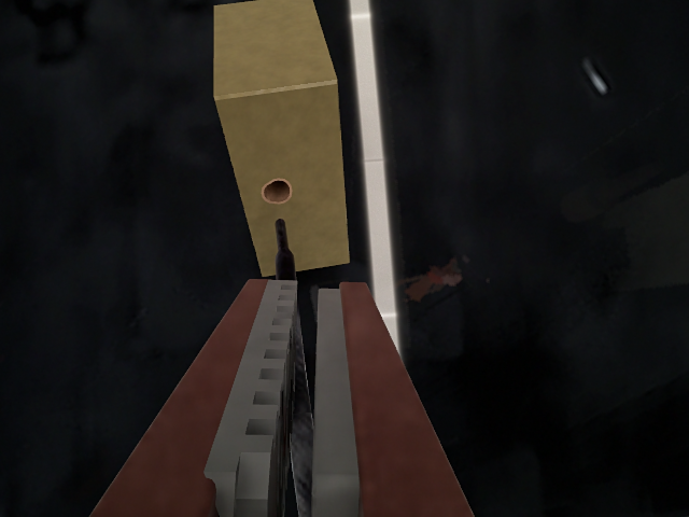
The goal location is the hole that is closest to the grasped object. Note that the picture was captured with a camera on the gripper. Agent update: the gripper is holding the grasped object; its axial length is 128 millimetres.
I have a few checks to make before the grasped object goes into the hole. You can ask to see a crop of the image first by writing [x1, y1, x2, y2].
[200, 140, 350, 290]
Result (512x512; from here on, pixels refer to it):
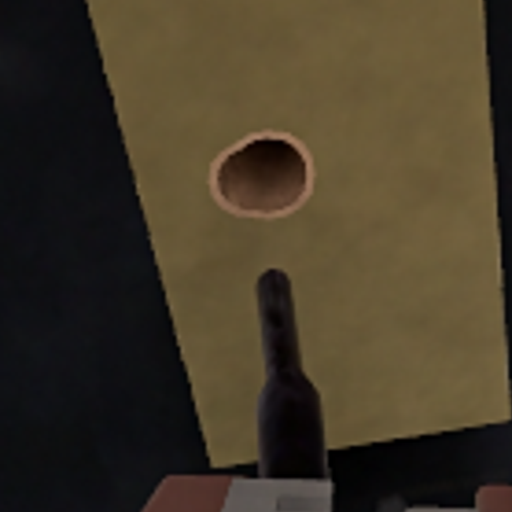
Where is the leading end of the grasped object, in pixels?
[272, 285]
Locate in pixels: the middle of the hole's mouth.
[264, 176]
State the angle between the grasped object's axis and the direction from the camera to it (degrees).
42
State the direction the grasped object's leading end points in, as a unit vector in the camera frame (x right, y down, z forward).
[-0.18, -0.71, 0.69]
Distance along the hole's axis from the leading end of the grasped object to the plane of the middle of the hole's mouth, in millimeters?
2.5 mm
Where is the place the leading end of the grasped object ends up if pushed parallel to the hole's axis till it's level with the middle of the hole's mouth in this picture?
[269, 256]
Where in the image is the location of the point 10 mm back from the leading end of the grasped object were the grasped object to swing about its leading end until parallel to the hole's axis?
[288, 411]
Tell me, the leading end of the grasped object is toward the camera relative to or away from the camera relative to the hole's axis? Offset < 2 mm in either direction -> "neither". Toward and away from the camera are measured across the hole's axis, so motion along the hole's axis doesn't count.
Away
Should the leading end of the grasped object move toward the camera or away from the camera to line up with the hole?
Toward
